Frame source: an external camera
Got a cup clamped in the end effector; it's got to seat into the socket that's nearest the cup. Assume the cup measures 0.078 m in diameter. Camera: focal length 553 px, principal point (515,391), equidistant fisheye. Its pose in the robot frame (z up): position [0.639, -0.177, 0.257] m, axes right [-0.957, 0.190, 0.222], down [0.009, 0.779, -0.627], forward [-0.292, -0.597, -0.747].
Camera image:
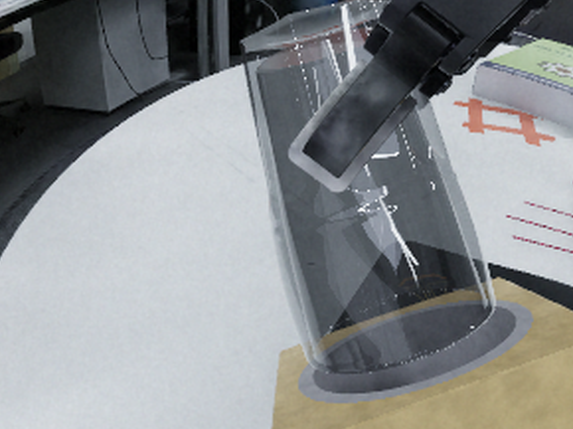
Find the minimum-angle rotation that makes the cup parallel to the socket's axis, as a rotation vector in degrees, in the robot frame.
[4, 0, -1]

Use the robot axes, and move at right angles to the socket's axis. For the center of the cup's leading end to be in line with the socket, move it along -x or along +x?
-x

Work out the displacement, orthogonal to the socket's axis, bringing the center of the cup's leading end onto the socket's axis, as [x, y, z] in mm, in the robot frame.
[-2.6, 10.5, 6.9]

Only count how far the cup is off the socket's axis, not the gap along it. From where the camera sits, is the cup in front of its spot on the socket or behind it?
behind

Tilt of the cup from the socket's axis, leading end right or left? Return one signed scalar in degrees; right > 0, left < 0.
0.5

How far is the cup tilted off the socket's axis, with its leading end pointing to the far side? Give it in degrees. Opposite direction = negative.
3.8

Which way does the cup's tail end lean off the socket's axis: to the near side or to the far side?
near side

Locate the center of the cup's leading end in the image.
(400,325)

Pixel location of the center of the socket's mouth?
(412,343)

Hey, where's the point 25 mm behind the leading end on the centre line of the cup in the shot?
(382,267)

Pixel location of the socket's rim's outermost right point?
(512,312)

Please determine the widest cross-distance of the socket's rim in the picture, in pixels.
212

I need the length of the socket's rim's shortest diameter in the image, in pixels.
66

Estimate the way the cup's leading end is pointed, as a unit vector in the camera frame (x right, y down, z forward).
[0.20, 0.85, 0.49]

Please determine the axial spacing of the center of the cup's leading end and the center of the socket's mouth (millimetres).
4

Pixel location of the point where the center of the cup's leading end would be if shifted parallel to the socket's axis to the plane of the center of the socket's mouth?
(403,335)

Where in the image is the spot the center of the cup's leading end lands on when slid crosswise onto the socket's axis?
(409,332)

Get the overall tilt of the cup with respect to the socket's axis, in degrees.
3.9
